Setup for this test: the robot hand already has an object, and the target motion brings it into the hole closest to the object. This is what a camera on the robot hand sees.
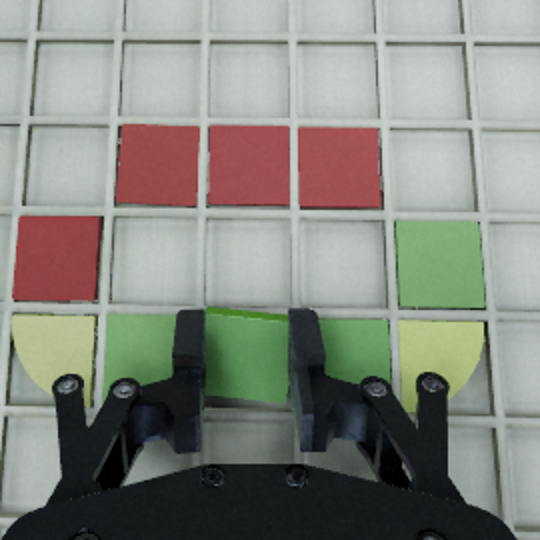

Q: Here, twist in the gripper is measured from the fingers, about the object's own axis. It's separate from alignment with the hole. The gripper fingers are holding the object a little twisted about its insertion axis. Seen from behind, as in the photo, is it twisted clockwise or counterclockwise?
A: Clockwise
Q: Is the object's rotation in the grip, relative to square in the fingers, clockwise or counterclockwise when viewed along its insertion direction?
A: Clockwise
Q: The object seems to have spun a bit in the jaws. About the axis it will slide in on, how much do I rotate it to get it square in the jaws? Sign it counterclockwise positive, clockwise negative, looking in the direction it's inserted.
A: 7°
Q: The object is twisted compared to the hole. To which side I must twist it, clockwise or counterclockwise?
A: Counterclockwise
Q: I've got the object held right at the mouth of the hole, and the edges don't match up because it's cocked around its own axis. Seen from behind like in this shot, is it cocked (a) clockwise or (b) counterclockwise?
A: a
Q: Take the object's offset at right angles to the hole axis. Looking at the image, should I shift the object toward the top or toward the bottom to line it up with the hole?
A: Shift it toward the bottom of the image.
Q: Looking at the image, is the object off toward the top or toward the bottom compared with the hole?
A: It's off toward the top of the image.
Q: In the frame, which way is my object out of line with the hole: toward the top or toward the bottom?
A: top
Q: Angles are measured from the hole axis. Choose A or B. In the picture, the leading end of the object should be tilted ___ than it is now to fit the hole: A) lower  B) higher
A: A
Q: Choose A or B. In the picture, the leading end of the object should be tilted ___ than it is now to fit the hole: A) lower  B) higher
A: A
